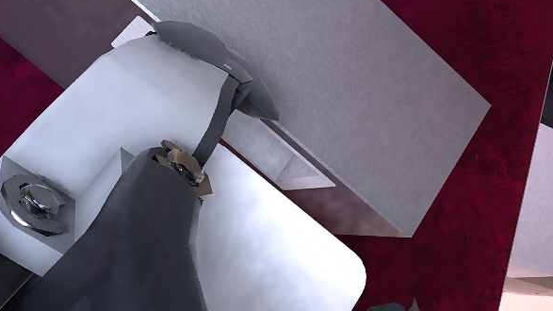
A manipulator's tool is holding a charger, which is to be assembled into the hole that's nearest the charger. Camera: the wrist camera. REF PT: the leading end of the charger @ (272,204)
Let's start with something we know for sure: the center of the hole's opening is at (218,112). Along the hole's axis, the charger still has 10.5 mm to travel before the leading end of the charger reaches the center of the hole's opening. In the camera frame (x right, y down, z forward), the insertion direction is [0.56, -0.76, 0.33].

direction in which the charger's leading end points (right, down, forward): [0.56, -0.75, 0.35]
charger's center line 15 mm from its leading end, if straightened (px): (230,265)
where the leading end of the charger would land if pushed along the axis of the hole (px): (299,164)
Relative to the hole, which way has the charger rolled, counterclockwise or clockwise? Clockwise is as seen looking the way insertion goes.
counterclockwise
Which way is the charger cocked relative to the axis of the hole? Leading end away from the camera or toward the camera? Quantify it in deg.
1 deg away
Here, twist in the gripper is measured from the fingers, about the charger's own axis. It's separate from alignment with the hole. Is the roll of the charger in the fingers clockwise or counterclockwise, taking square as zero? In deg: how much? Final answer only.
3 deg counterclockwise
